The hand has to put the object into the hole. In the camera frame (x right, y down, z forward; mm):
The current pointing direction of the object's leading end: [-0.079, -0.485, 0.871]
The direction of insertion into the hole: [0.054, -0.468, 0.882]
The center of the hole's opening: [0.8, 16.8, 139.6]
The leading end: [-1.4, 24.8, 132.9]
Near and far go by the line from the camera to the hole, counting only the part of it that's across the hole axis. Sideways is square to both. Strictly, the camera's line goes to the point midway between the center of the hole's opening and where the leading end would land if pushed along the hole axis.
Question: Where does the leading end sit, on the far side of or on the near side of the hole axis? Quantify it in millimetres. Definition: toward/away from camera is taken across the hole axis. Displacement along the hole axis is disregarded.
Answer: Far side, 4.1 mm
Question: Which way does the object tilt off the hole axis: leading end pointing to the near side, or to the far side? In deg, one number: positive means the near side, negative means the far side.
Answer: +1
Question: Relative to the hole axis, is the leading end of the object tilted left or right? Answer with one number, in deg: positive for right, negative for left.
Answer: -8
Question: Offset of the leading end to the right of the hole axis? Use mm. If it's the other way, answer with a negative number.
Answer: -1.4
